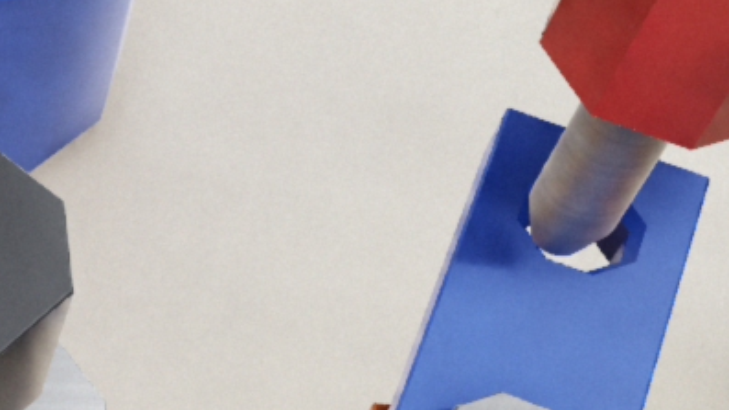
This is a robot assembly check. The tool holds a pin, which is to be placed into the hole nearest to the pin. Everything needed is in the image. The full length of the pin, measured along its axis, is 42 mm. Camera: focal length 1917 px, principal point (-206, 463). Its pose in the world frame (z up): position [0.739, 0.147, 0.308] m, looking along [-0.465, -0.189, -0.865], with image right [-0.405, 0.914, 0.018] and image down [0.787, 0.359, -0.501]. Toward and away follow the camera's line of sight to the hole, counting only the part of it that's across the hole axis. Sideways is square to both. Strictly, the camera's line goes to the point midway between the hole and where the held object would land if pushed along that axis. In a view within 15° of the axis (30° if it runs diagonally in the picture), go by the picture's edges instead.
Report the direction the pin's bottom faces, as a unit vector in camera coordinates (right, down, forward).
[-0.02, 0.51, 0.86]

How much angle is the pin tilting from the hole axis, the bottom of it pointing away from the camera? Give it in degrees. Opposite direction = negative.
-1

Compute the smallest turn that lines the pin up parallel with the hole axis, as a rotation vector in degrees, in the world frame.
[0, 1, 0]

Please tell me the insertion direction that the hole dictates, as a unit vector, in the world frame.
[0.00, 0.00, -1.00]

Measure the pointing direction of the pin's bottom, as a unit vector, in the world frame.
[0.01, 0.00, -1.00]

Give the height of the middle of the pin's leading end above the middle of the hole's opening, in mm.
5.1 mm

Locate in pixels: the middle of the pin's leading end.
(555, 237)

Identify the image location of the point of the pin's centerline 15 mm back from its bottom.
(629, 114)

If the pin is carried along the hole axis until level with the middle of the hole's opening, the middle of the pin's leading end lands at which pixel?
(533, 274)

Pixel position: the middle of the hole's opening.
(581, 222)

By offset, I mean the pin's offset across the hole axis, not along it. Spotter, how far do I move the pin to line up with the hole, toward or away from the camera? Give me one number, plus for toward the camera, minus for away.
-7.5 mm

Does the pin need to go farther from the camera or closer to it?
Farther from the camera, by 7.5 mm.

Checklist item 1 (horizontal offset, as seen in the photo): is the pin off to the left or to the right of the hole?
Left

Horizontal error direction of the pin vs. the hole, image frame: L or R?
L

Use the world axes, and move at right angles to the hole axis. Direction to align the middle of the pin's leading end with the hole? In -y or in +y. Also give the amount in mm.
+y, 2.5 mm
